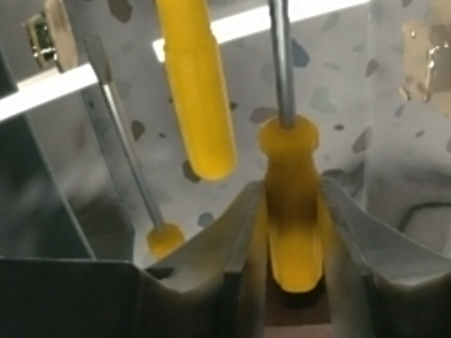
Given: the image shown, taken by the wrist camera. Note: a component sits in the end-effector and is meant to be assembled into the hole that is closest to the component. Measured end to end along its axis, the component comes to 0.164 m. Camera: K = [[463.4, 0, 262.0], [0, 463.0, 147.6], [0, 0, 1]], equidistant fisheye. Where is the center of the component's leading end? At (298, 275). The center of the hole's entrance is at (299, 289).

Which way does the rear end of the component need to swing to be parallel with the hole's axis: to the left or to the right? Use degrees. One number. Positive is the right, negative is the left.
1
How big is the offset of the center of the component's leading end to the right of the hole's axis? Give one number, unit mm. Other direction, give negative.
-0.4
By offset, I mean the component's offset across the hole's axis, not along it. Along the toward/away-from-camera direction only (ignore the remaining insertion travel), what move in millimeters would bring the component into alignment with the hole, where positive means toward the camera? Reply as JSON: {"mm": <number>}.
{"mm": 2.8}
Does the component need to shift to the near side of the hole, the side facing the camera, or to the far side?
near
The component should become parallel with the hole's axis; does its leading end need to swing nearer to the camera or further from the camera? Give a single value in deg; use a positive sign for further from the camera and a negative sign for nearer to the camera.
0
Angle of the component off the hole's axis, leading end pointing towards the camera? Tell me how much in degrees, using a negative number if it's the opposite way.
0
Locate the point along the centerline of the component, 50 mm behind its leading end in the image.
(291, 174)
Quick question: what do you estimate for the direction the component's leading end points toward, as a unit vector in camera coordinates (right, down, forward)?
[0.09, 0.80, 0.60]
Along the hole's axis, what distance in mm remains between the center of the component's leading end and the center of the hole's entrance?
4.9 mm
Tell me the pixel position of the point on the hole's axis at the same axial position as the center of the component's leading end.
(299, 281)
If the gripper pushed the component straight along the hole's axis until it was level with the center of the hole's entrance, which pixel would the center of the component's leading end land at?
(298, 283)
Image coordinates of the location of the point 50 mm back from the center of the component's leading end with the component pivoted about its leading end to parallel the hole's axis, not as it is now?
(294, 173)
